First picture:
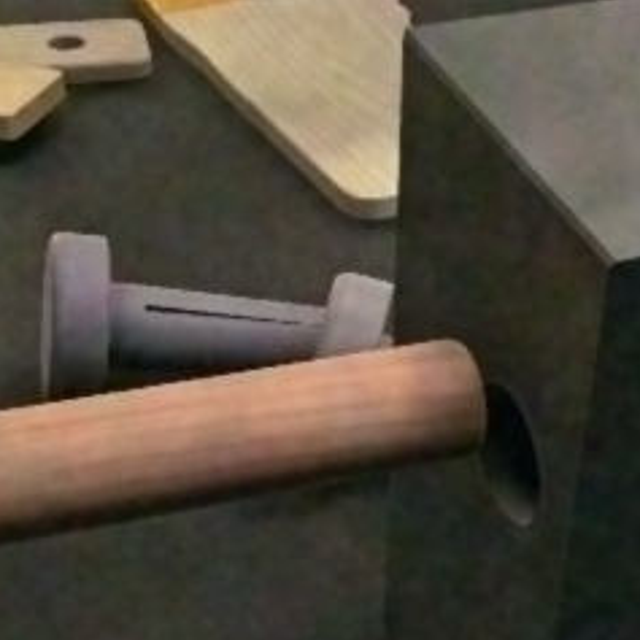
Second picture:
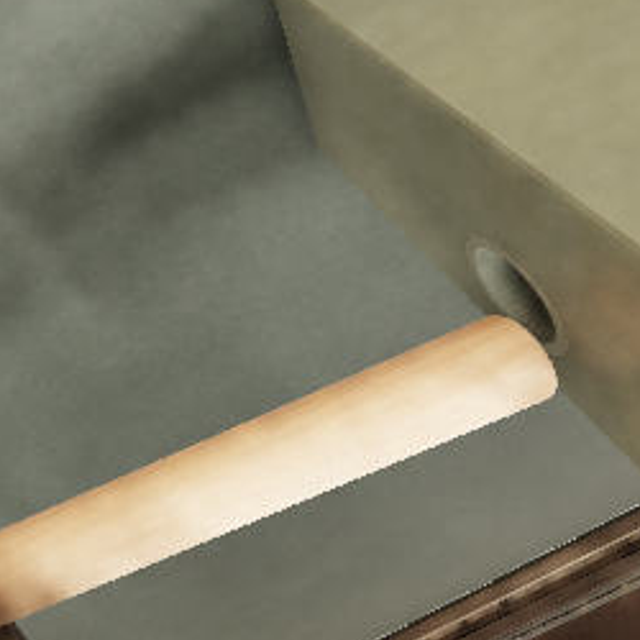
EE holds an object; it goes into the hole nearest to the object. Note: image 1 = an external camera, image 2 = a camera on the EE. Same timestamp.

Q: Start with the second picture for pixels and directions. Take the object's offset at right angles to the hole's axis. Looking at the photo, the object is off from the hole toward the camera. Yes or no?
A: Yes
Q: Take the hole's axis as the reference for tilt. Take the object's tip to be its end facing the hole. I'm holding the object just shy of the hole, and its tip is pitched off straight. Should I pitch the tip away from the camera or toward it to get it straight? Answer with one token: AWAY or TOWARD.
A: TOWARD
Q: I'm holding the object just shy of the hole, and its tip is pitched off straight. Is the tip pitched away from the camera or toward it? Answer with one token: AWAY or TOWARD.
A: AWAY
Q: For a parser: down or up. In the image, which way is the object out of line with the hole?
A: down
